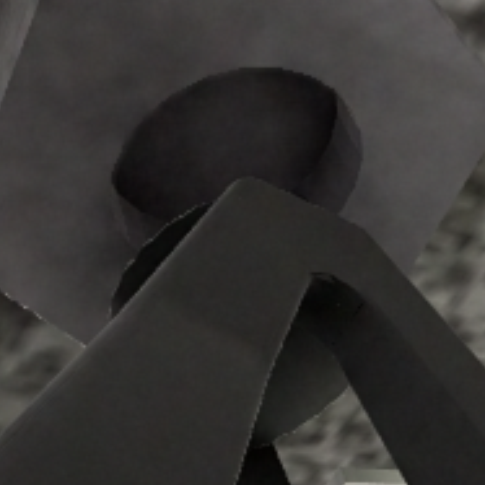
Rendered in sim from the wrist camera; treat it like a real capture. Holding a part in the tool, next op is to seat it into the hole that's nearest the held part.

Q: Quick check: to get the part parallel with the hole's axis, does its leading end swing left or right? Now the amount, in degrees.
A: 9° right
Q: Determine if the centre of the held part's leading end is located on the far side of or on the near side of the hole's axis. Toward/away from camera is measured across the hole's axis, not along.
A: far side
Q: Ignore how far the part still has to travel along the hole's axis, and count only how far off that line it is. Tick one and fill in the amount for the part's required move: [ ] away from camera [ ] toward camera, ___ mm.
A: Toward camera, 8.2 mm
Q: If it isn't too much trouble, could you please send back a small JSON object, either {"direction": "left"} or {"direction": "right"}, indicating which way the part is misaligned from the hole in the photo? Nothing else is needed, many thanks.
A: {"direction": "left"}
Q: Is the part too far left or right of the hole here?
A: left
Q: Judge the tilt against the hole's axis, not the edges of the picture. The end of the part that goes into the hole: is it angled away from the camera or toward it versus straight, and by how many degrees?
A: Toward the camera, 9°
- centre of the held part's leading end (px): [218, 273]
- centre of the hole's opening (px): [239, 177]
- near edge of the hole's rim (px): [205, 76]
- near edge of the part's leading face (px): [194, 202]
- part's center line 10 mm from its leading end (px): [262, 351]
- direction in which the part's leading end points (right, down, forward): [-0.42, -0.57, 0.71]
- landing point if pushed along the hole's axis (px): [210, 249]
